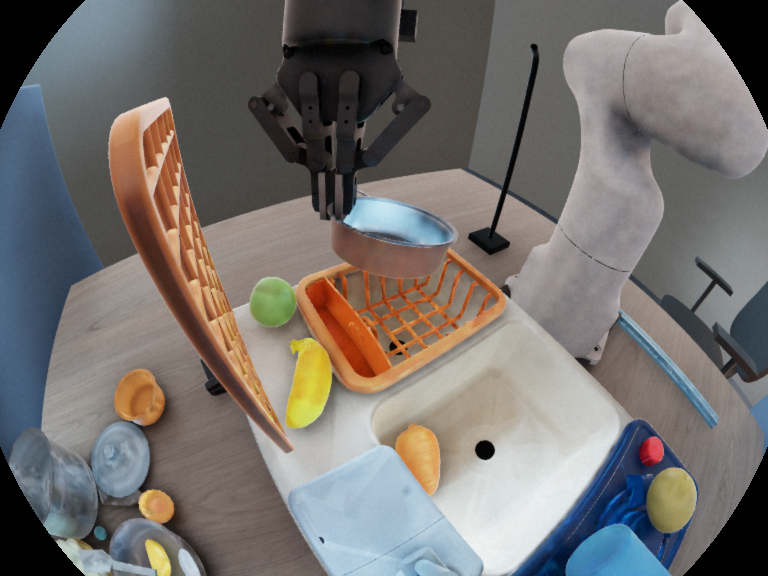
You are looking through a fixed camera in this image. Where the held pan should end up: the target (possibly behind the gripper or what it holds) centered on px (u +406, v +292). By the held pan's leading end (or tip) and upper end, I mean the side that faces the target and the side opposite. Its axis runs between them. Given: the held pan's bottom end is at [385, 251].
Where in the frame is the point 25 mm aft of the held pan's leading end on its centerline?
[392, 221]

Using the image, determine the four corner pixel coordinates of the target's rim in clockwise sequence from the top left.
[299, 284], [432, 238], [506, 300], [362, 383]

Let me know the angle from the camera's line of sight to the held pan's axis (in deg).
66°

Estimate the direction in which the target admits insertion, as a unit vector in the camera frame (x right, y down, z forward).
[-0.06, 0.72, 0.69]

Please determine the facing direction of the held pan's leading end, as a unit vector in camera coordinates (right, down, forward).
[-0.20, 0.83, 0.52]

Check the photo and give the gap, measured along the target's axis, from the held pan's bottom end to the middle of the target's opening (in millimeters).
29.2 mm

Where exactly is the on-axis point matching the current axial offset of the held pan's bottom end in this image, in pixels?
[411, 264]

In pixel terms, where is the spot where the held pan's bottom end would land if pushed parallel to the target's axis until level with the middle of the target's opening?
[383, 279]

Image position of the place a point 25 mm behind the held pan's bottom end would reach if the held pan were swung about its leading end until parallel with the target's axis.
[387, 223]

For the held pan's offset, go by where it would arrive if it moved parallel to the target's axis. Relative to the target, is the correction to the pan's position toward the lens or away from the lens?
Toward the lens

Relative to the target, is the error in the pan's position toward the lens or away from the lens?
Away from the lens

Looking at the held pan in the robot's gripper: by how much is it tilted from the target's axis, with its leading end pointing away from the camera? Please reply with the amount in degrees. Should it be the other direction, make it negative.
-12

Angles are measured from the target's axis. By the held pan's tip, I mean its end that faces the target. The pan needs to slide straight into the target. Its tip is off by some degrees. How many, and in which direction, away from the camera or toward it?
12 degrees, toward the camera.

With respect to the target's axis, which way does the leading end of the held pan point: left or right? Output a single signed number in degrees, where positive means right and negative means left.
-7

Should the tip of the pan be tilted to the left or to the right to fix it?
The tip should be tilted to the right.
